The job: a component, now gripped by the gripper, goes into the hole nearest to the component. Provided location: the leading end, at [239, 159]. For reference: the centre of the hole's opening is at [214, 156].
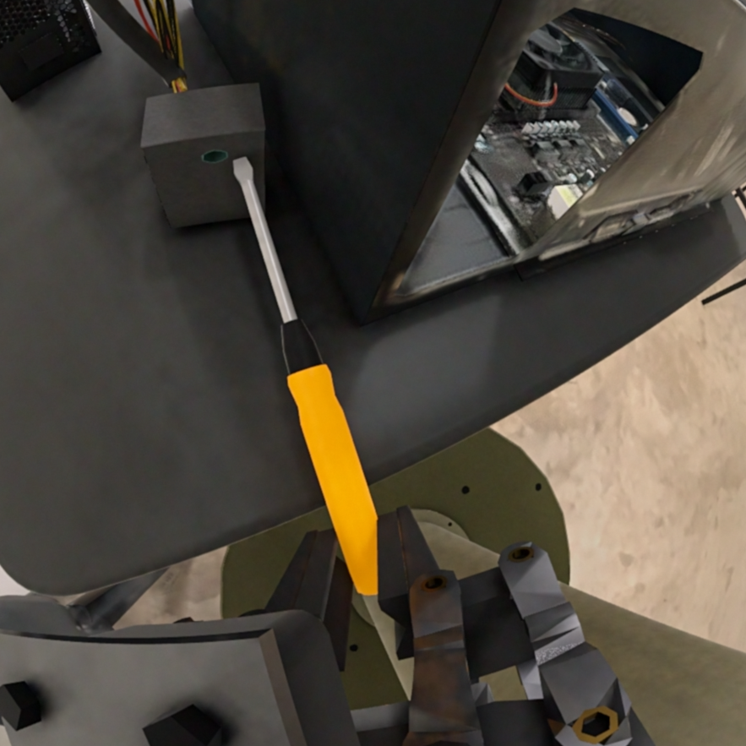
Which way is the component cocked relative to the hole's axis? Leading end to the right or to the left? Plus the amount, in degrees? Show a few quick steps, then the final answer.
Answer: Leading end at [239, 159]
50 mm back along its center line: [272, 264]
If it were straight, that would be at [250, 262]
The difference has a component of 23.0 px to the right
At about 2.8 px/mm, that's 23.0 / 2.8 = 8.2 mm
Its tail end leans asin(8.2 / 50) = 9° that way, so its leading end points to the left
Final answer: Left, 9 degrees
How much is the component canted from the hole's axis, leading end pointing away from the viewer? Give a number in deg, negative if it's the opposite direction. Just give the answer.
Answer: -6
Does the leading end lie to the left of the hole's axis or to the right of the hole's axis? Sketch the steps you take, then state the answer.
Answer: Leading end at [239, 159], hole at [214, 156]
Gap along the axis ≈ 2.3 mm
Pushed straight in, it lands at [239, 155]
Its miss has a component of 24.7 px to the right
Scale that way ≈ 2.45 px/mm
Offset = 24.7 / 2.45 = 10.1 mm
Final answer: Right
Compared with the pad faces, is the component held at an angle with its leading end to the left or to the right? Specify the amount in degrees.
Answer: 0 degrees
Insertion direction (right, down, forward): [-0.16, -0.97, 0.17]
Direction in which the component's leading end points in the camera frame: [-0.31, -0.95, 0.04]
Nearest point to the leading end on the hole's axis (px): [214, 160]
